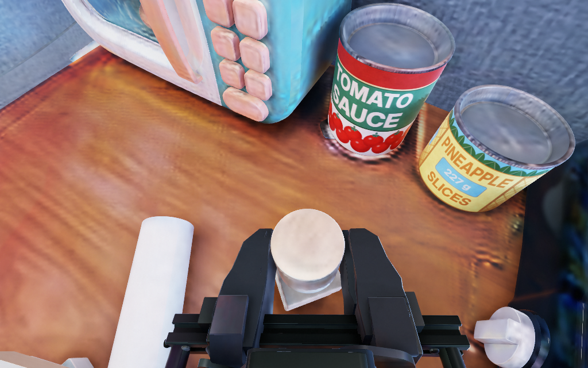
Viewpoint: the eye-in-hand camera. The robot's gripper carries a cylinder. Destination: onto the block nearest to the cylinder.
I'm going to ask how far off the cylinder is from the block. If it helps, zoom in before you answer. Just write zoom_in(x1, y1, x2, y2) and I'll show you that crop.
zoom_in(250, 220, 370, 340)
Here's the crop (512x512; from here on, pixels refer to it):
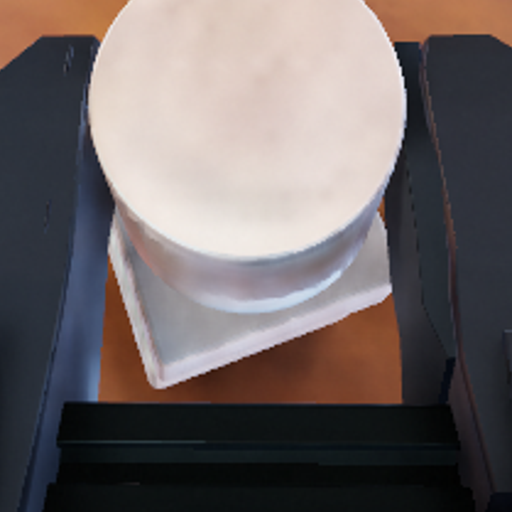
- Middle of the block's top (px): (242, 202)
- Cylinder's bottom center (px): (246, 176)
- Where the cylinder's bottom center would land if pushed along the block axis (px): (240, 200)
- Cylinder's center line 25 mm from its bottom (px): (246, 108)
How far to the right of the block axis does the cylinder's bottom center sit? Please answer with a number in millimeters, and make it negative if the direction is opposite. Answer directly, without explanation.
0
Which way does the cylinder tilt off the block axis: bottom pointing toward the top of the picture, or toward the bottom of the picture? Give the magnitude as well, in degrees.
0.0°
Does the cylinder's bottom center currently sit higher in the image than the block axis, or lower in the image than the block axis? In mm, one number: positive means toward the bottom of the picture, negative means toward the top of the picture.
0
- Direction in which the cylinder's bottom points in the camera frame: [0.04, 0.50, 0.87]
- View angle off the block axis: 14.1°
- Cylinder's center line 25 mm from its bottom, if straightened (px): (263, 108)
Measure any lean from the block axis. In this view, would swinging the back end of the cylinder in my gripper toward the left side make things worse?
Yes
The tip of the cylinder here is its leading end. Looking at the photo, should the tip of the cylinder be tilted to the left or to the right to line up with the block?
To the left.
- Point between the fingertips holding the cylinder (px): (245, 67)
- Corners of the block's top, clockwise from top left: (84, 131), (314, 53), (409, 278), (160, 372)
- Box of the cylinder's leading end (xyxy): [117, 52, 377, 313]
